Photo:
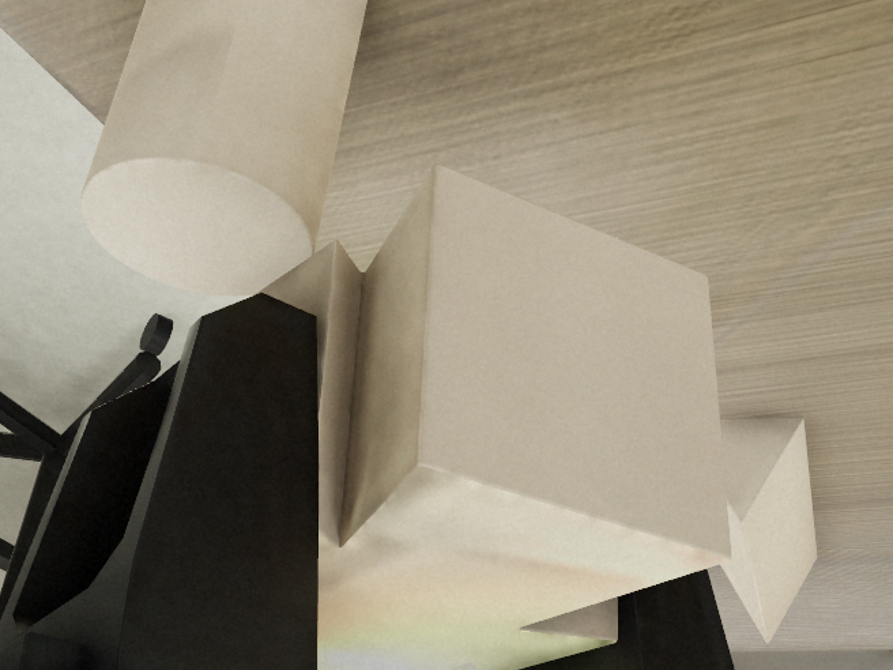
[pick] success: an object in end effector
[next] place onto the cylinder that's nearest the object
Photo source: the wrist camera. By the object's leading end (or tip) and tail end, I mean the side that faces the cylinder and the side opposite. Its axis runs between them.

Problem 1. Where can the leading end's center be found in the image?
(422, 355)
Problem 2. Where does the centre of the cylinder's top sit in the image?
(196, 234)
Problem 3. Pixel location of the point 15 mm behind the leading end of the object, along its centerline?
(416, 478)
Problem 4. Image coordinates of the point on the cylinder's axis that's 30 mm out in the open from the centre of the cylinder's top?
(137, 454)
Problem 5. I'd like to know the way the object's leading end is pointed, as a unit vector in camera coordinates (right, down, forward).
[0.06, -0.85, 0.53]
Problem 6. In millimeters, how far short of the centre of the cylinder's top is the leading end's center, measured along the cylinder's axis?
15.8 mm
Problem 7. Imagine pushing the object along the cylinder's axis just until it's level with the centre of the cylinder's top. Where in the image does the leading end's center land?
(440, 240)
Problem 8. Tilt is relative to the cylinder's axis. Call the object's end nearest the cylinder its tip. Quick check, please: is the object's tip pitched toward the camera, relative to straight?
No
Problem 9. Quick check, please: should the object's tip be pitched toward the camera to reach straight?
Yes
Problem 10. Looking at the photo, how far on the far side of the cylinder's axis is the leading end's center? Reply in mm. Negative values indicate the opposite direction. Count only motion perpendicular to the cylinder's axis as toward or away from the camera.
-9.9
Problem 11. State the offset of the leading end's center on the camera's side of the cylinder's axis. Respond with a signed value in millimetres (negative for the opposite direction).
+9.9
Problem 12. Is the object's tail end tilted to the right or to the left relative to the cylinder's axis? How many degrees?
5 degrees right
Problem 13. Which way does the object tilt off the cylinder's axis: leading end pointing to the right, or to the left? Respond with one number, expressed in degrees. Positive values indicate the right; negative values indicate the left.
-5
